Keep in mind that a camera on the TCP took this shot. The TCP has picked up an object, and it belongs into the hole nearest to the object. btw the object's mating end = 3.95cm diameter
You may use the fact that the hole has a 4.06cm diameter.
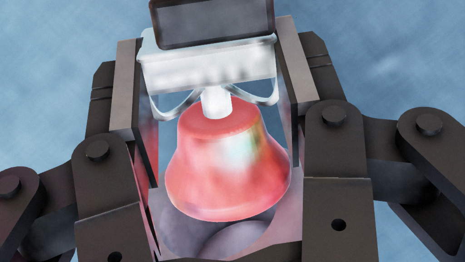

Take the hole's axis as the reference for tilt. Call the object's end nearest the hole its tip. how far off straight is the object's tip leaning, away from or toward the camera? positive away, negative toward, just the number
-5°

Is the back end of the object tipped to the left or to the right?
right

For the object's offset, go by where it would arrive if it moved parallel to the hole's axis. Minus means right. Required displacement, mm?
7.1 mm

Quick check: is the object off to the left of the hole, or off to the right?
It's off to the right.

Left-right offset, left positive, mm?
-7.1 mm
